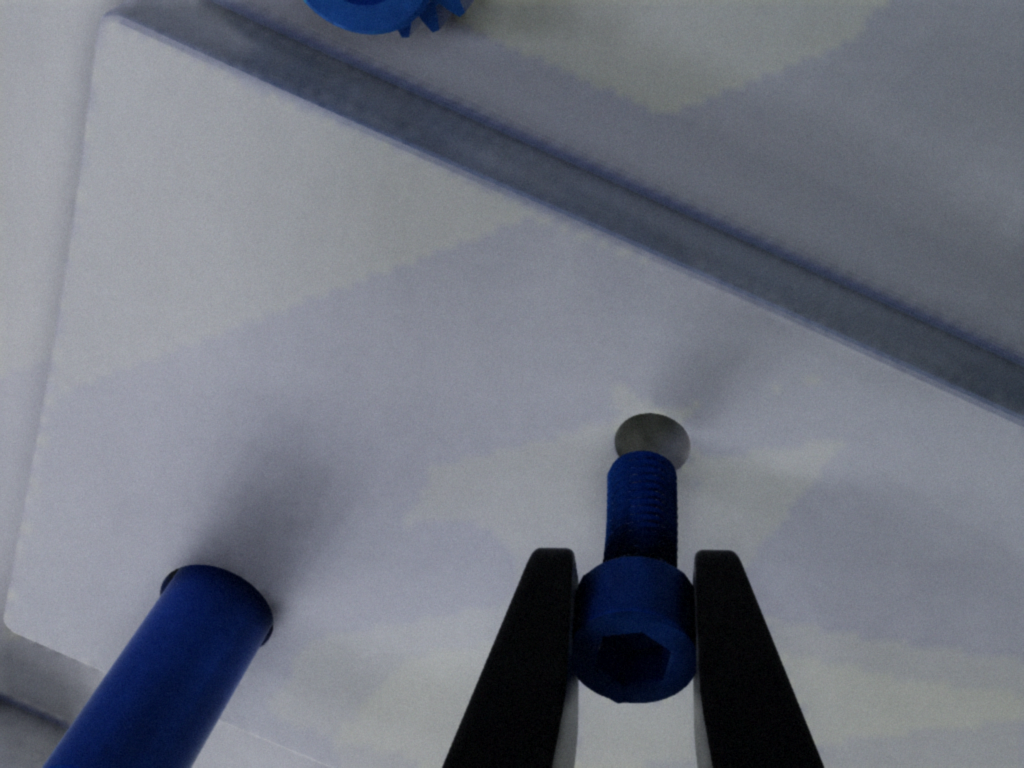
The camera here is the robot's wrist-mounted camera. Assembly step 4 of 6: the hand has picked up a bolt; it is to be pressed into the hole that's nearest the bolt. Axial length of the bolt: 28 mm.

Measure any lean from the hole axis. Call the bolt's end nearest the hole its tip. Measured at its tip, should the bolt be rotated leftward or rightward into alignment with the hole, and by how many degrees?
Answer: Rightward, 6°
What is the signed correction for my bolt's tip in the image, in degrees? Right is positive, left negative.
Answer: 6°
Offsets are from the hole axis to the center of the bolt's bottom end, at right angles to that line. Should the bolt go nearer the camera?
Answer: No
